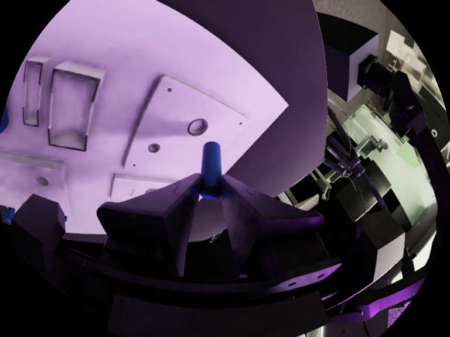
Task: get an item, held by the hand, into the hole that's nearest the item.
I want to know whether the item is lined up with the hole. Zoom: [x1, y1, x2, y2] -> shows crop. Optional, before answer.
[150, 90, 270, 210]
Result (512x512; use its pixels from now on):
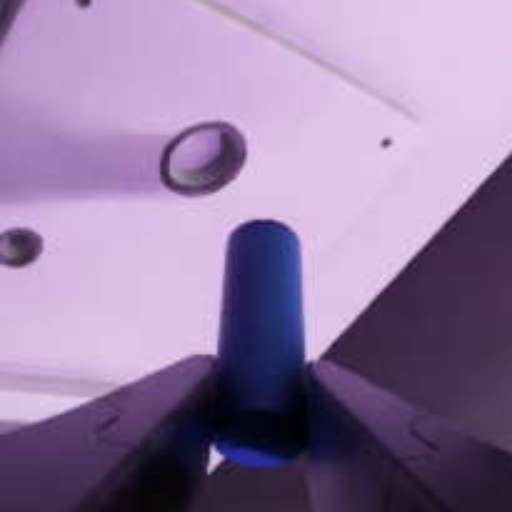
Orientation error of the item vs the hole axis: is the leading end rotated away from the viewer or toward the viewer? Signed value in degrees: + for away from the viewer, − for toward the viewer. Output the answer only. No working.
15
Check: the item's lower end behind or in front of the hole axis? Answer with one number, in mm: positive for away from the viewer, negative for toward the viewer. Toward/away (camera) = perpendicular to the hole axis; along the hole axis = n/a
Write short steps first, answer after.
Leading end at [263, 247], hole at [203, 160]
Gap along the axis ≈ 29.4 mm
Pushed straight in, it lands at [219, 166]
Its miss has a component of 12.8 px away from the viewer
Scale that way ≈ 3.12 px/mm
Offset = 12.8 / 3.12 = 4.1 mm
Answer: 4.1
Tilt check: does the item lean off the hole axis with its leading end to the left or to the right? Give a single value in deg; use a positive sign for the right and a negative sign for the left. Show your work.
Leading end at [263, 247]
30 mm back along its center line: [260, 353]
If it were straight, that would be at [322, 356]
The difference has a component of 51.8 px to the left
At about 5.46 px/mm, that's 51.8 / 5.46 = 9.5 mm
Its rear end leans asin(9.5 / 30) = 18° that way, so its leading end points to the right
Answer: 18
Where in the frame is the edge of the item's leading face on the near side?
[251, 218]
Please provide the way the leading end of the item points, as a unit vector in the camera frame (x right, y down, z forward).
[-0.04, -0.72, 0.69]
